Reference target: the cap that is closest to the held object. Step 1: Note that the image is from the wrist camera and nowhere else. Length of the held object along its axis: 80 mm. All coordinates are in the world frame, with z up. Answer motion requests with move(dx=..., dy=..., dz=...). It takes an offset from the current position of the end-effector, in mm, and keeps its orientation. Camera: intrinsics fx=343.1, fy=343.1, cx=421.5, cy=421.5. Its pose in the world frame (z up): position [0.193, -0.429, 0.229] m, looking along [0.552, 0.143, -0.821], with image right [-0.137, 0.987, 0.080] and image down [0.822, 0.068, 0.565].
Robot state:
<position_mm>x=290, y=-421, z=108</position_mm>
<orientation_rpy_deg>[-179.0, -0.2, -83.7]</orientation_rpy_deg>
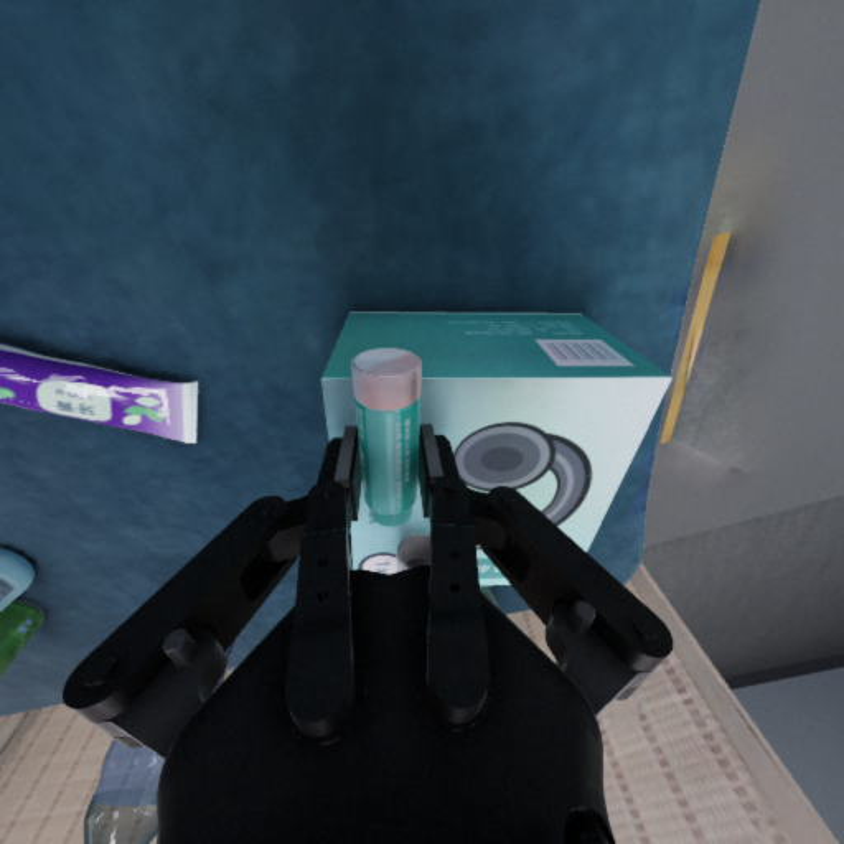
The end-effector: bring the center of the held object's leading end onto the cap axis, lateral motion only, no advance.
move(dx=-1, dy=15, dz=-2)
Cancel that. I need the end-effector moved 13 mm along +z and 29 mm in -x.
move(dx=-29, dy=0, dz=13)
